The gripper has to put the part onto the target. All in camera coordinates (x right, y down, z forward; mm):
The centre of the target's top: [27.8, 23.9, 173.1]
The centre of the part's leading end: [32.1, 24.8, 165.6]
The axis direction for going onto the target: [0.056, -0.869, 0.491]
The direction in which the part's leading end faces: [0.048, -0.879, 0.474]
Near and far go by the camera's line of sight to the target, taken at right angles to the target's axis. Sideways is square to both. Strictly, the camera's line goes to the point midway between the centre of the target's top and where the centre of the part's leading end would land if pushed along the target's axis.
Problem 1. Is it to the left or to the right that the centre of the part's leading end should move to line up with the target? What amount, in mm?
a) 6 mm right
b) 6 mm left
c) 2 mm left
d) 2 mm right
b

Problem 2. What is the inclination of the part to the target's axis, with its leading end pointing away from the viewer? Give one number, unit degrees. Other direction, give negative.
-1

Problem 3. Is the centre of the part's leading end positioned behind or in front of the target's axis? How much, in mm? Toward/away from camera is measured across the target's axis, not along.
In front, 5 mm

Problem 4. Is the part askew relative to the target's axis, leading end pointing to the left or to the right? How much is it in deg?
0 deg
